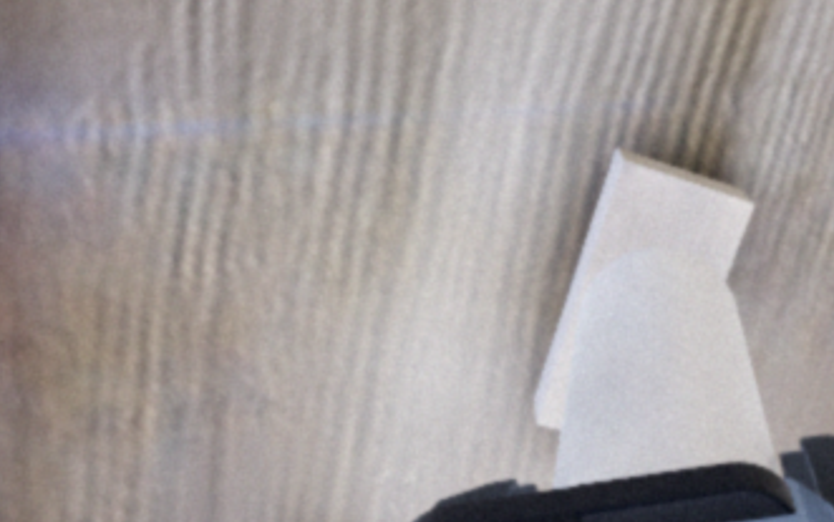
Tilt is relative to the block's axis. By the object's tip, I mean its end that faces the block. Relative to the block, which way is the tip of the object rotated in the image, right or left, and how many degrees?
Right, 6 degrees

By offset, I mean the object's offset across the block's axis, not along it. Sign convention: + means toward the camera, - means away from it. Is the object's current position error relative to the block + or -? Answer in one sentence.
The error is +.

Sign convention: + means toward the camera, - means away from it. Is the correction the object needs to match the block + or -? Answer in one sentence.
The correction is -.

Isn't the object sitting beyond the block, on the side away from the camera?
No
